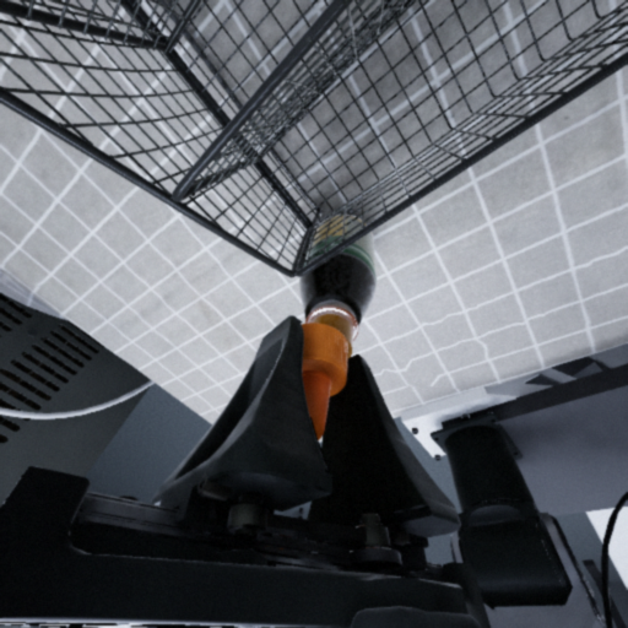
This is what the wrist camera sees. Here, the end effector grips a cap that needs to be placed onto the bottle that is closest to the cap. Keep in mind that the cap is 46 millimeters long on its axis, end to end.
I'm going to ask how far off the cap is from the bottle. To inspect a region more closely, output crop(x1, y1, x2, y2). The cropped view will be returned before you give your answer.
crop(230, 220, 410, 400)
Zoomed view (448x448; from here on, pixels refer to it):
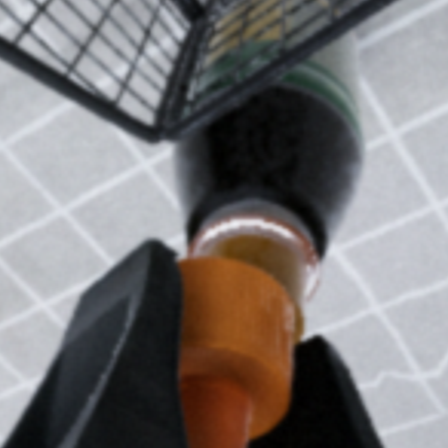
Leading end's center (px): x=211, y=314
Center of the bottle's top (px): x=245, y=324
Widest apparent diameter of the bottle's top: 117 px
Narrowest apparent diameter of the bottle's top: 85 px
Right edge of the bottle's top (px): x=304, y=333
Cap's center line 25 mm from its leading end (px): x=201, y=425
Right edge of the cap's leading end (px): x=293, y=323
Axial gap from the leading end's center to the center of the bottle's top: 12.5 mm
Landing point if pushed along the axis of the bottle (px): x=218, y=274
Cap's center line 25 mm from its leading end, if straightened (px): x=191, y=415

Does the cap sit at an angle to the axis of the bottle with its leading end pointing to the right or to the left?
Left

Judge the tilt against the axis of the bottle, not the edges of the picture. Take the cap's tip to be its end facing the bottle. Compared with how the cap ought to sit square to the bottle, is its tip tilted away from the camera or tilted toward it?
Toward it

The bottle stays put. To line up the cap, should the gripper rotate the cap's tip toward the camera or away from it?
Rotate the tip 5.6° away from the camera.

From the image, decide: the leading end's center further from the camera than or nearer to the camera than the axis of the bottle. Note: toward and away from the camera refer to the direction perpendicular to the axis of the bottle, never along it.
Nearer

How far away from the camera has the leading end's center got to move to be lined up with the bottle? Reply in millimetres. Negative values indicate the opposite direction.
12.5
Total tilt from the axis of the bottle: 7.0°
